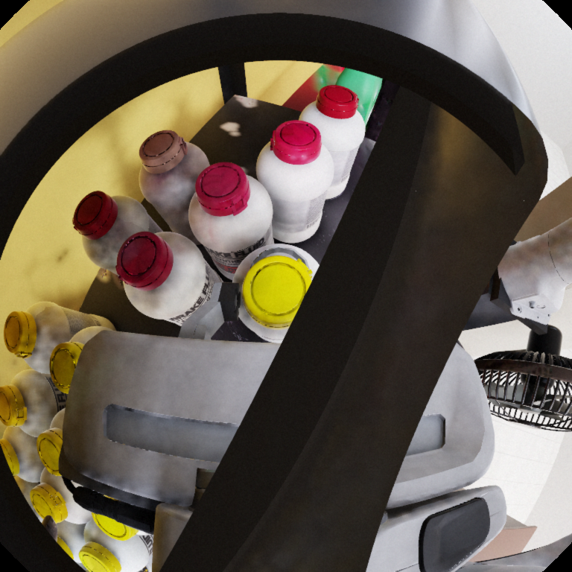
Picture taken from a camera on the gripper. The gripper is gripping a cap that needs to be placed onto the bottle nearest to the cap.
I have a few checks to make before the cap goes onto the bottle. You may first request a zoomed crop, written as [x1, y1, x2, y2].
[220, 230, 380, 390]
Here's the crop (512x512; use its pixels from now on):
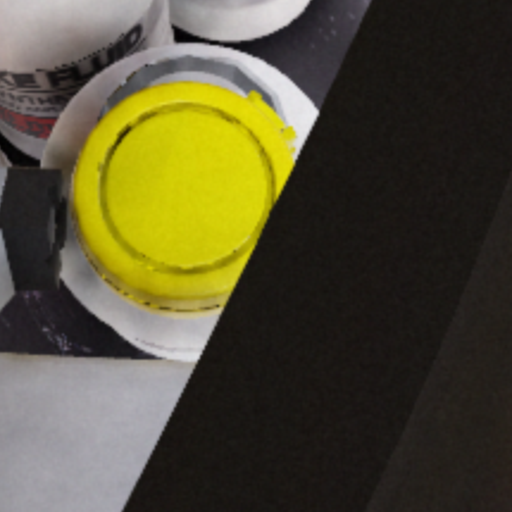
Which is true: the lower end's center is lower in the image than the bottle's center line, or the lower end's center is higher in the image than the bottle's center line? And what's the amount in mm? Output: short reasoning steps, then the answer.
Lower end at (189, 203), bottle at (190, 142)
Gap along the axis ≈ 1.6 mm
Pushed straight on, it lands at (189, 205)
Its miss has a component of 62.8 px down in the image
Scale that way ≈ 4.82 px/mm
Offset = 62.8 / 4.82 = 13.0 mm
So: Lower, 13.0 mm
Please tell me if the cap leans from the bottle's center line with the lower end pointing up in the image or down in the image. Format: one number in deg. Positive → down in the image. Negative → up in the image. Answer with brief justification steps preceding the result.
Lower end at (189, 203)
10 mm back along its center line: (190, 191)
If it were straight, that would be at (189, 191)
The difference has a component of 0.3 px down in the image
At about 5.24 px/mm, that's 0.3 / 5.24 = 0.1 mm
Its top leans asin(0.1 / 10) = 1° that way, so its lower end points up in the image
So: -1
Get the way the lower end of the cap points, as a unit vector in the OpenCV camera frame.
[-0.03, 0.24, 0.97]
